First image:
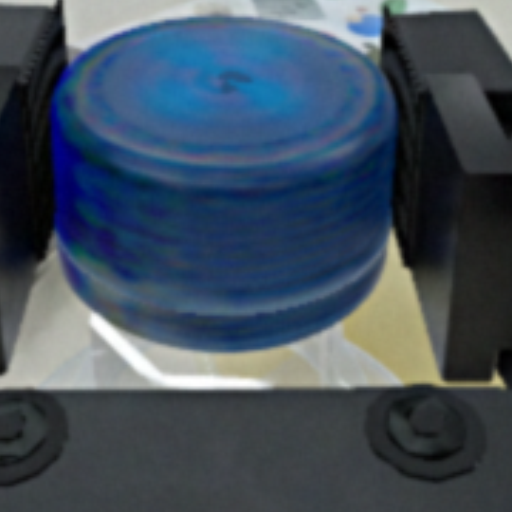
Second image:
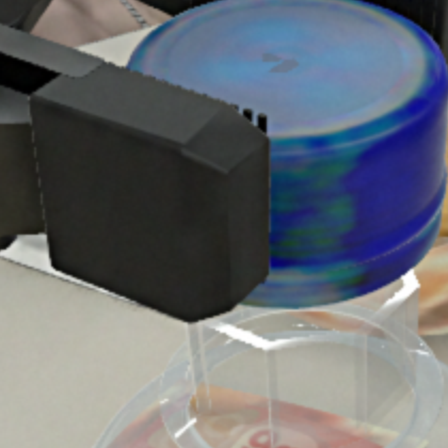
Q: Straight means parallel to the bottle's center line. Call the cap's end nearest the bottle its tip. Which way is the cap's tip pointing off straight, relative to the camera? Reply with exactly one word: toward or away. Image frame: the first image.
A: toward

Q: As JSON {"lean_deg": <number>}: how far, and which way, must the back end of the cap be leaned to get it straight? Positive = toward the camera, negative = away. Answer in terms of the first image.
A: {"lean_deg": 3}

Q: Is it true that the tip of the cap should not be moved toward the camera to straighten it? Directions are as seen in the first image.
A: Yes
